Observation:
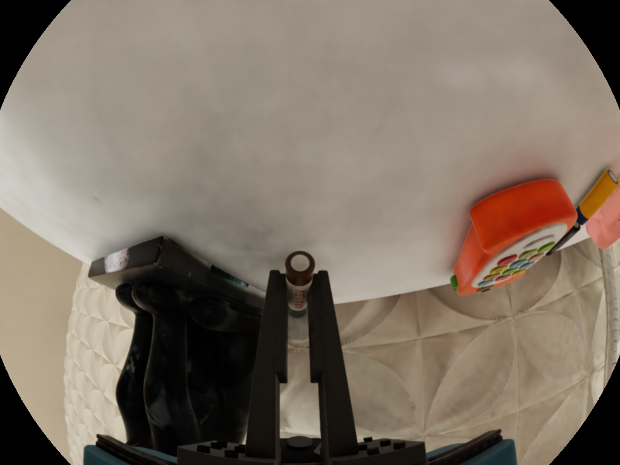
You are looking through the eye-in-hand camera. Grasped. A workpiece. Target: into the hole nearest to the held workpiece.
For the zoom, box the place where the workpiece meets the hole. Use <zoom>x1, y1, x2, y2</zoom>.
<zoom>250, 250, 350, 350</zoom>
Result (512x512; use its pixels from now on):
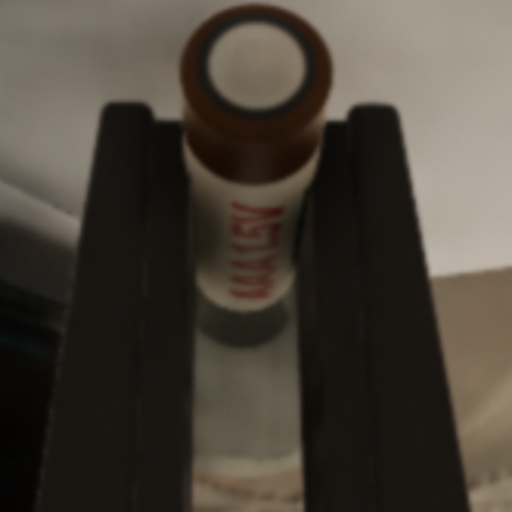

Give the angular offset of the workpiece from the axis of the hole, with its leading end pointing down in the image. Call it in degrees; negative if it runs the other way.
4

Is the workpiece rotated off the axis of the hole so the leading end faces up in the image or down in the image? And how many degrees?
down, 4°

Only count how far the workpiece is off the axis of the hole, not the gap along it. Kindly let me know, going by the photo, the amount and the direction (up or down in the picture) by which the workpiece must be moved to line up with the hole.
Down, 1.7 mm
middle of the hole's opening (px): [241, 295]
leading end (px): [244, 263]
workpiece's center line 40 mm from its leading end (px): [255, 85]
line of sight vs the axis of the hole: 11°
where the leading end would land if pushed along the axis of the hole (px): [244, 279]
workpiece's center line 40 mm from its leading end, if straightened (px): [243, 128]
